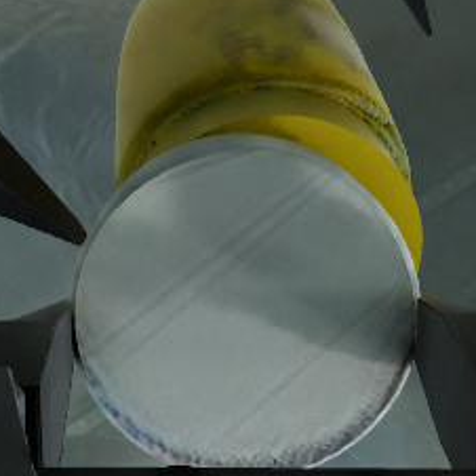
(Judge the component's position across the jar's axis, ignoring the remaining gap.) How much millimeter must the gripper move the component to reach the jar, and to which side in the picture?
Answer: 7 mm to the right
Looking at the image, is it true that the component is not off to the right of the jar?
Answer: Yes
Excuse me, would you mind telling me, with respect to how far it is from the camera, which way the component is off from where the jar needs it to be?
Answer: Too far from the camera
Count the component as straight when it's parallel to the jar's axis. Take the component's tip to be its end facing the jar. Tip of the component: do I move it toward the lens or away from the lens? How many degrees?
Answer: Toward the lens, 13.2°
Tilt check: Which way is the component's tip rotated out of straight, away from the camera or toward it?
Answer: The tip is rotated 13.2° away from the camera.
